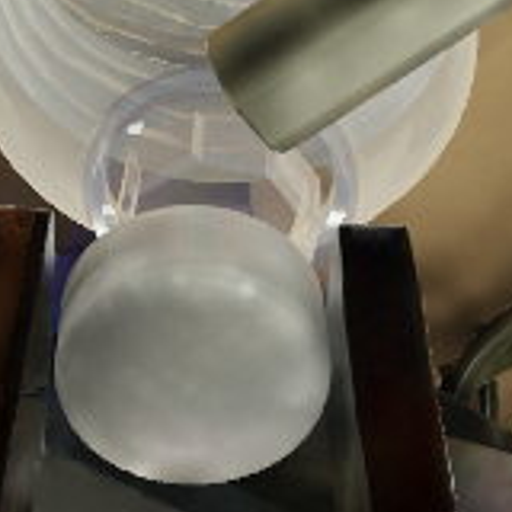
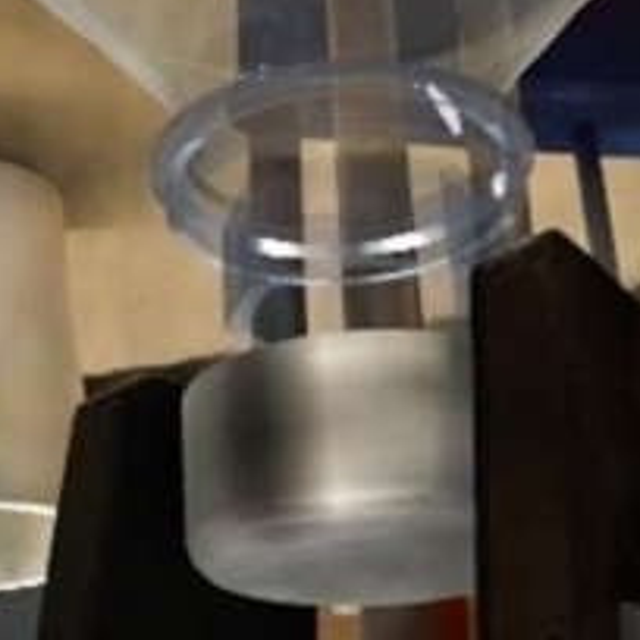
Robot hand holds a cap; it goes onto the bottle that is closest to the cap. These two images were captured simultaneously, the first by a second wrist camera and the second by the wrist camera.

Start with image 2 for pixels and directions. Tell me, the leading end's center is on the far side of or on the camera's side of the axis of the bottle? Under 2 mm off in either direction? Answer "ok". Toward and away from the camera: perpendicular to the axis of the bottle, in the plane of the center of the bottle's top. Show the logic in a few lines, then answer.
Image 2: leading end at [368, 401], bottle at [370, 317]
Image 1: leading end at [192, 316], bottle at [215, 239]
Let g be the gap along the axis, d the offset away from image 2's camera, and s the offset to the right in image 2
s ≈ -0.5 mm
In image 2 it looks 5.9 mm out along the axis: 0.92 g + 0.39 d = 5.9
In image 1 it looks 7.7 mm out along the axis: 0.59 g - 0.66 d - 0.47 s = 7.7
Solving: g = 8.1 mm, d = -4.0 mm
Answer: camera's side
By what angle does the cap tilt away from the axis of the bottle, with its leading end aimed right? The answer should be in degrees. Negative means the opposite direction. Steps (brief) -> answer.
Leading end at [368, 401]
10 mm back along its center line: [377, 542]
If it were straight, that would be at [379, 541]
The difference has a component of 1.9 px left
At about 14.74 px/mm, that's 1.9 / 14.74 = 0.1 mm
Its rear end leans asin(0.1 / 10) = 1° that way, so its leading end points right
Answer: 1
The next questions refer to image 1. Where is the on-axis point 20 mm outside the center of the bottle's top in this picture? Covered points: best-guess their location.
[209, 367]
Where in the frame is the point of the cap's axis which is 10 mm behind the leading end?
[191, 382]
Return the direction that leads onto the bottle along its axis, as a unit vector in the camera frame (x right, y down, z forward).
[0.02, -0.54, 0.84]
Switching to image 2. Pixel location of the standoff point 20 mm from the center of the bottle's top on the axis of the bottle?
[390, 584]
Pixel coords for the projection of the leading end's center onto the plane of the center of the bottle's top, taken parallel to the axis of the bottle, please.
[361, 296]
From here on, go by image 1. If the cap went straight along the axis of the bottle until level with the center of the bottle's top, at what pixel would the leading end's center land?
[195, 266]
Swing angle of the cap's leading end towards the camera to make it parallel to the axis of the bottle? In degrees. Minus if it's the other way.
0
